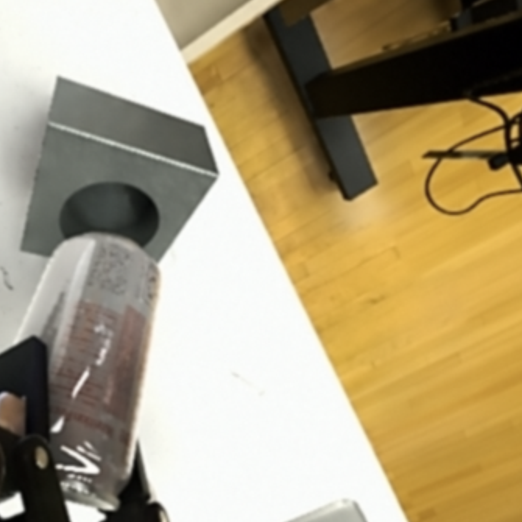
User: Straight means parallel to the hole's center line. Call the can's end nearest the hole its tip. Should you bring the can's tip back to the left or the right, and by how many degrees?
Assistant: The left, 13°
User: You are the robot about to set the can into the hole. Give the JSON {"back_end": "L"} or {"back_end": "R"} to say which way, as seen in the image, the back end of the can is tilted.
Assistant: {"back_end": "L"}
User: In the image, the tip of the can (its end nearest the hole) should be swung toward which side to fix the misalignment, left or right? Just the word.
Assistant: left
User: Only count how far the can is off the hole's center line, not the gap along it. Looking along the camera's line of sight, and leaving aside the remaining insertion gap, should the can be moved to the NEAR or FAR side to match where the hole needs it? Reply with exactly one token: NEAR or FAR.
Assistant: FAR
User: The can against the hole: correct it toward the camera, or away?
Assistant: away
